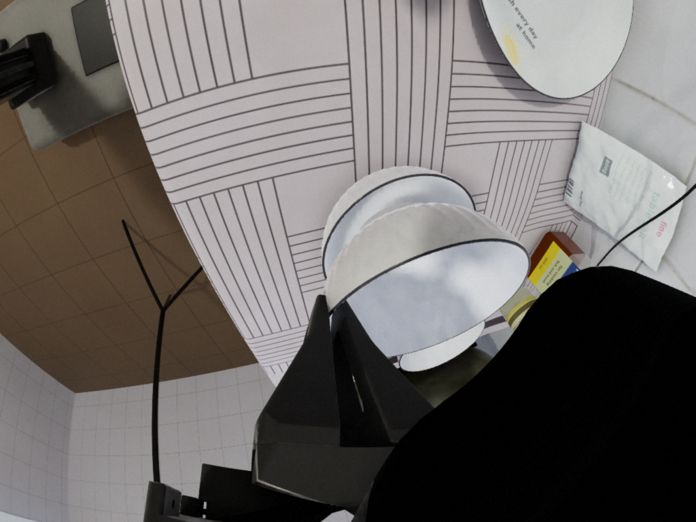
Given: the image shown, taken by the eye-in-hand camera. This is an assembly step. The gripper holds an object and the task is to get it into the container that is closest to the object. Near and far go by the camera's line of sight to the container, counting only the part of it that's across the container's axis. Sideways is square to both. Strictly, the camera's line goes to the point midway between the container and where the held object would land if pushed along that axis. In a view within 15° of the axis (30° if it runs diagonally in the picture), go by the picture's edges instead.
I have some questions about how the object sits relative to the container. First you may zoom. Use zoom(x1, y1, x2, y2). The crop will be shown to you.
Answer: zoom(130, 0, 510, 380)
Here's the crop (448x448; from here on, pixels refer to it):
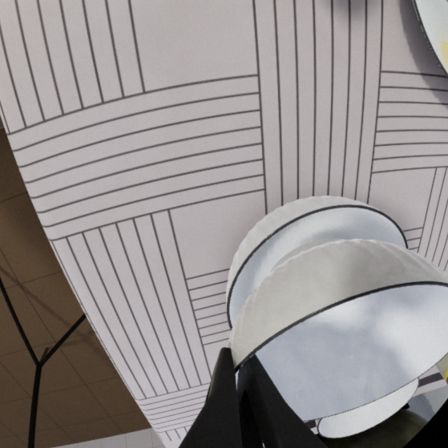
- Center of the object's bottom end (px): (316, 277)
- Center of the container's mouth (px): (325, 294)
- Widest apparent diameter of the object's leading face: 106 px
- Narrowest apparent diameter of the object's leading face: 64 px
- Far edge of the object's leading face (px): (332, 301)
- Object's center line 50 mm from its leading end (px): (351, 361)
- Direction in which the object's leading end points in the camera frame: [-0.22, -0.78, 0.58]
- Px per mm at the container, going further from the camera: 1.1
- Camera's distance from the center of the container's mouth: 21.0 cm
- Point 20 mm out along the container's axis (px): (340, 318)
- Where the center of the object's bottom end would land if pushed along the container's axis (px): (311, 268)
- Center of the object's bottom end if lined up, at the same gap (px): (330, 303)
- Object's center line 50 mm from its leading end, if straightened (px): (361, 349)
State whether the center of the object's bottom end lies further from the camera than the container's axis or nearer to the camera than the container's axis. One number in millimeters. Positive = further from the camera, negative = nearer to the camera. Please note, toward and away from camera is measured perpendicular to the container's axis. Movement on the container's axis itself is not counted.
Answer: -24.2
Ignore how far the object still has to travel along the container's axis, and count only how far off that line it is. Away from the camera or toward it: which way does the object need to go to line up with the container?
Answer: away
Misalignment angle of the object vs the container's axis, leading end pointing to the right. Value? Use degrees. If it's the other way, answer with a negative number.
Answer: 7
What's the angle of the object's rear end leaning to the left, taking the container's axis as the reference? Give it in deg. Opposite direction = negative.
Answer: 7
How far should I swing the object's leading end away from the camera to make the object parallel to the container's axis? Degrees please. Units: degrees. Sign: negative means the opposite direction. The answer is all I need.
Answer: 6
